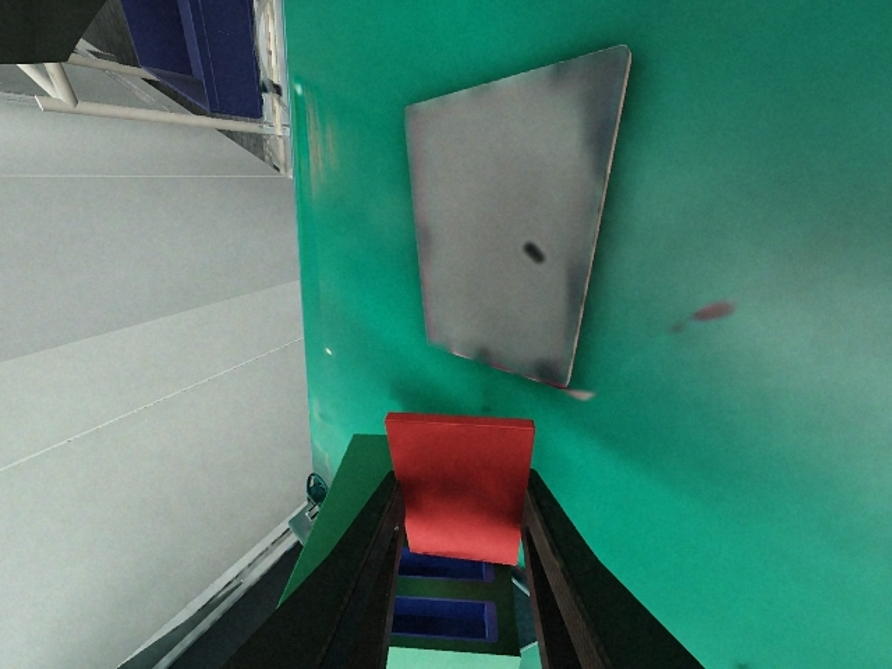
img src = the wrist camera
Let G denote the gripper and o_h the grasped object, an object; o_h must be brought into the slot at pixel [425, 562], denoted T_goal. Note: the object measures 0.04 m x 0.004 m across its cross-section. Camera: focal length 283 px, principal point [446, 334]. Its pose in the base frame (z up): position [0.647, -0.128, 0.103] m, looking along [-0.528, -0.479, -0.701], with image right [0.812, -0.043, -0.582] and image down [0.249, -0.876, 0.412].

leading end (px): [462, 553]
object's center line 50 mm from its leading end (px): [459, 464]
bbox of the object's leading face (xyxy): [410, 541, 517, 566]
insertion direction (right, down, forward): [0.04, 0.88, 0.48]
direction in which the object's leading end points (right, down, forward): [0.05, 0.88, 0.46]
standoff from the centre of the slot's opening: 1.6 mm
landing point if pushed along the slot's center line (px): [462, 555]

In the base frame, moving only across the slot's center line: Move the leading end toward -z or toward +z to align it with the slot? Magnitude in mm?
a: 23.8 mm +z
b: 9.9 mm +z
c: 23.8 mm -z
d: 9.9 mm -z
b

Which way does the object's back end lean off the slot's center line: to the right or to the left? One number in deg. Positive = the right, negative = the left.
-0.2

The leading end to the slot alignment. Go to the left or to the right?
left

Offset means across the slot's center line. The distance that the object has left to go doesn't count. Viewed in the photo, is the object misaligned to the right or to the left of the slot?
Right

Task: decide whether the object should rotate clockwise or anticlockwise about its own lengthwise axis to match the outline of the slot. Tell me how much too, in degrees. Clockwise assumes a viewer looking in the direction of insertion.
anticlockwise, 3.6°

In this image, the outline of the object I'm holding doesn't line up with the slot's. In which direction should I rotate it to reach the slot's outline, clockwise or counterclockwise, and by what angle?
Counterclockwise, 3.6°.

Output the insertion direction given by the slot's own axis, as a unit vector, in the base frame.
[0.00, -1.00, 0.00]

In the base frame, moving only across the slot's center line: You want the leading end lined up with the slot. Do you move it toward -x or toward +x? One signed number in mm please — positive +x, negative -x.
-10.5

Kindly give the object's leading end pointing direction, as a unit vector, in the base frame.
[0.02, -1.00, 0.01]

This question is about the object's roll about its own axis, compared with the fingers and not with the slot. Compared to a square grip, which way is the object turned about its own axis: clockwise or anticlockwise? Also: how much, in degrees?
clockwise, 5.0°

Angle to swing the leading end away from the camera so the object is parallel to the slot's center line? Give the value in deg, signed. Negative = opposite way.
1.1

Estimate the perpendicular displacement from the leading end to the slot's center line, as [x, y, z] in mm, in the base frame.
[-10.5, 0.0, 9.9]
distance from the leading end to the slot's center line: 14.4 mm
